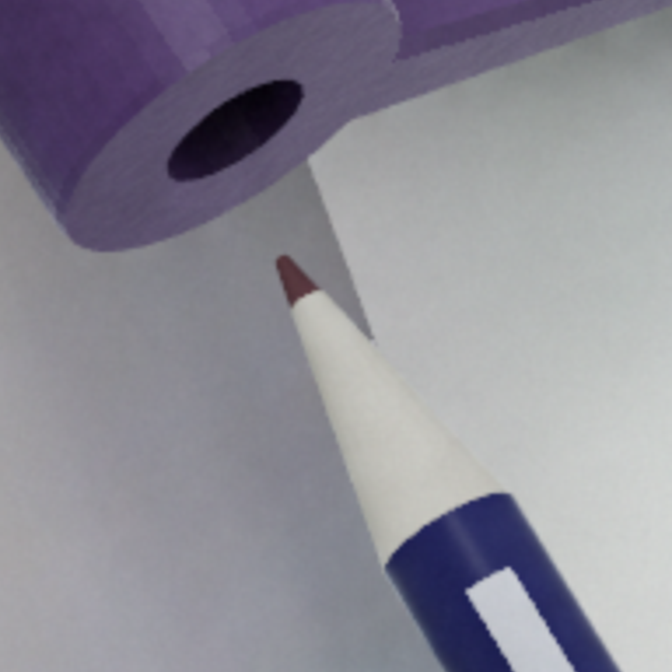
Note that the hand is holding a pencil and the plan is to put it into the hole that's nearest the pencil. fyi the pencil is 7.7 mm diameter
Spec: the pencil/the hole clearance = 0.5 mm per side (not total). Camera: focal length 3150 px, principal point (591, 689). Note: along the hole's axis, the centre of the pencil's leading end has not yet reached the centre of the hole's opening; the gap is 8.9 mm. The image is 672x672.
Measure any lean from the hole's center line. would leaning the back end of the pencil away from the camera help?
yes
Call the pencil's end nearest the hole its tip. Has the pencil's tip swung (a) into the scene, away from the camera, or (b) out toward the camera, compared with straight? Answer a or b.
a
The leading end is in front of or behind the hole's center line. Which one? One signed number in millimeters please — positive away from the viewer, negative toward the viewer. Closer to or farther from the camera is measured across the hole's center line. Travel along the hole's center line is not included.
-5
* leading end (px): (279, 256)
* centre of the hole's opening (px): (235, 130)
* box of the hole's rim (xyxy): [167, 79, 302, 181]
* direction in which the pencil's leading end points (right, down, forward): [-0.51, -0.83, 0.22]
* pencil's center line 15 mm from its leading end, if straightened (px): (437, 489)
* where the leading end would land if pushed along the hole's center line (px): (188, 120)
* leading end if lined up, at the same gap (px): (324, 261)
